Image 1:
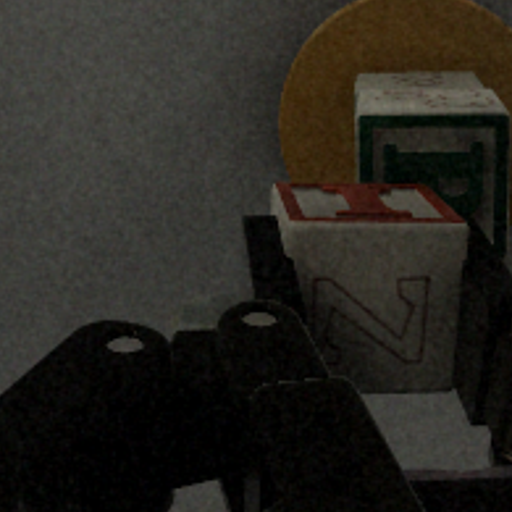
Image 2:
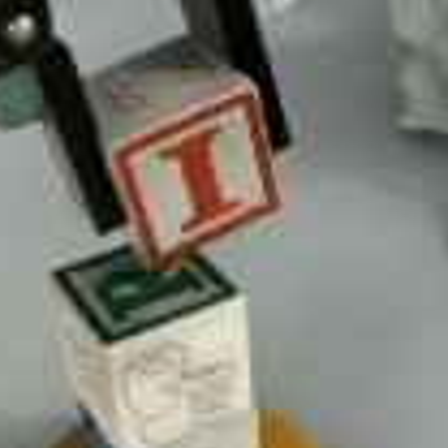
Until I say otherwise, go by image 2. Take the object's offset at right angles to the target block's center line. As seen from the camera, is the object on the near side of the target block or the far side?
far
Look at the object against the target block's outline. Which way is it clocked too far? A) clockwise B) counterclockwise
A
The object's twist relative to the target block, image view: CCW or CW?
CW
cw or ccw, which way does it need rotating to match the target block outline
ccw
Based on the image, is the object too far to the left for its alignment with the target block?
No
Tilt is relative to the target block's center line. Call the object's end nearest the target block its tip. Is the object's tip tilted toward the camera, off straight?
No.
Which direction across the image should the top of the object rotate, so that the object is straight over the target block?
Right
